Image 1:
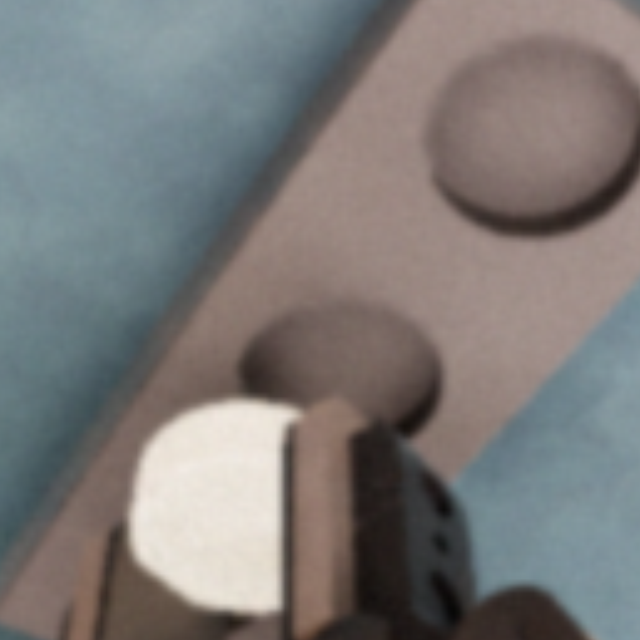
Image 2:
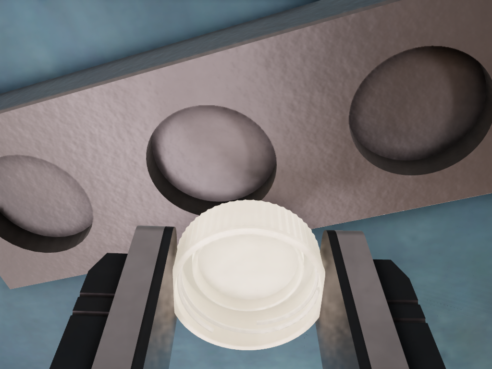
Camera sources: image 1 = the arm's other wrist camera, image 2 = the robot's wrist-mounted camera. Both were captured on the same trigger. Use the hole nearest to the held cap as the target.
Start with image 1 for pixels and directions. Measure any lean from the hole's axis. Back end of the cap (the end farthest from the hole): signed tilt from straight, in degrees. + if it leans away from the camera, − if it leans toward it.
5°

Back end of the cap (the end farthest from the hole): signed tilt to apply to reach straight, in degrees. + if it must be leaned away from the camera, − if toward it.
-5°

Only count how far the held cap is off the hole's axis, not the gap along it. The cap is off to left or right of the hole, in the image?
Left

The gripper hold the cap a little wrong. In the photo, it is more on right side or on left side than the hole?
Left side

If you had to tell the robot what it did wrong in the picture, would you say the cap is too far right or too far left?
I'd say it's too far left.
